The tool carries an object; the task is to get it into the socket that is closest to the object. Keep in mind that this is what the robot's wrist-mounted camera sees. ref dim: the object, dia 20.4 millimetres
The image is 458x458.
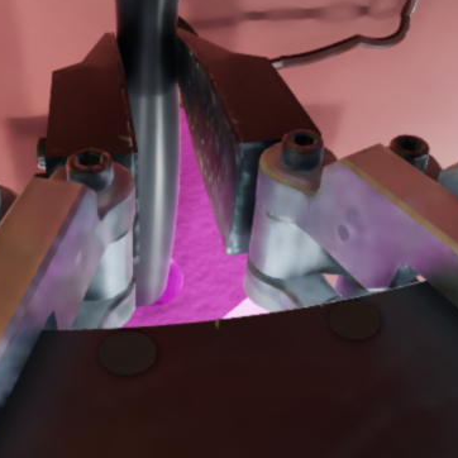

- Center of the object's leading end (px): [137, 283]
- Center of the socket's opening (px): [152, 278]
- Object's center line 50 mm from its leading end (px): [140, 200]
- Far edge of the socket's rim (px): [153, 252]
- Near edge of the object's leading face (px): [136, 308]
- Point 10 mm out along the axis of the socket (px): [153, 265]
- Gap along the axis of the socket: 3.5 mm
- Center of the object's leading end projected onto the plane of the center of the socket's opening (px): [137, 287]
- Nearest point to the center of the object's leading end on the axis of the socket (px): [152, 274]

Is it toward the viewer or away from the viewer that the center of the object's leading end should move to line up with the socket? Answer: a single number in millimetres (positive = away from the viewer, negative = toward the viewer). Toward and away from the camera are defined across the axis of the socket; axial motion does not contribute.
3.9

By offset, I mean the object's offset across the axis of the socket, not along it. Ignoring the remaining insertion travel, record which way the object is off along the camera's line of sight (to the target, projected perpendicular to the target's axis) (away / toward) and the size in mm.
Toward, 3.9 mm
